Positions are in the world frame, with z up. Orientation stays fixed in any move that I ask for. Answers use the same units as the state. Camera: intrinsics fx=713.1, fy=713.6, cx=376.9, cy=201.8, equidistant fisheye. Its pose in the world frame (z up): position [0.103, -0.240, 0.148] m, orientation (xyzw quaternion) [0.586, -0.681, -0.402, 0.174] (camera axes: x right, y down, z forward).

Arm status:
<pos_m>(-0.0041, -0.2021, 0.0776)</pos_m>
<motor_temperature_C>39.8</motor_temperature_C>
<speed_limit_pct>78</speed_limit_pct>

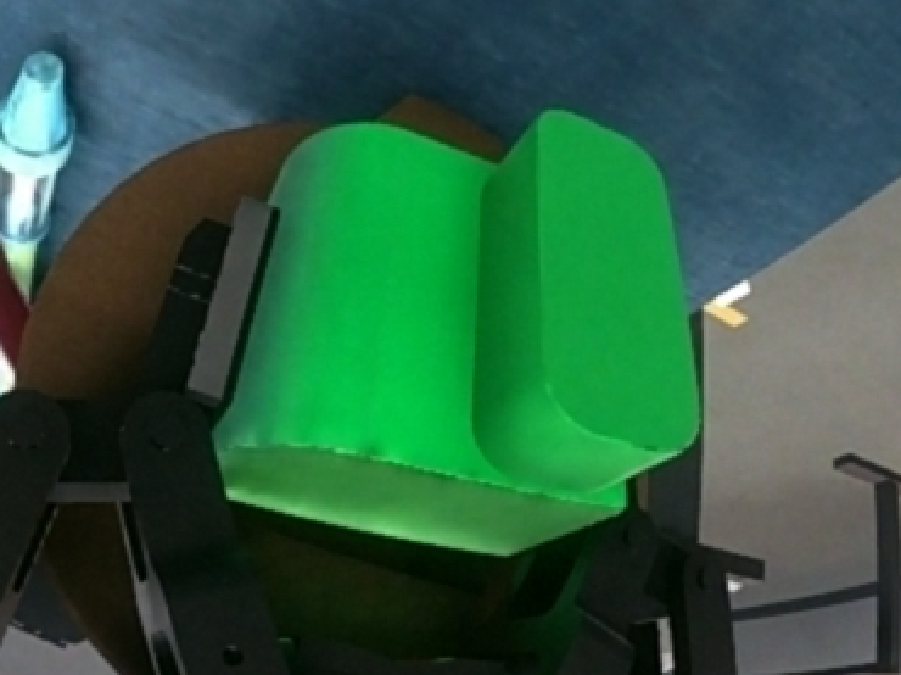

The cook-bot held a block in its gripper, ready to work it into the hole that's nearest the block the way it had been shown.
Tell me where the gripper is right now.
(-0.0041, -0.2021, 0.0776)

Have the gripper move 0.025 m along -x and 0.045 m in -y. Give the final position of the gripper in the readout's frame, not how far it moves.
(-0.0291, -0.2471, 0.0776)
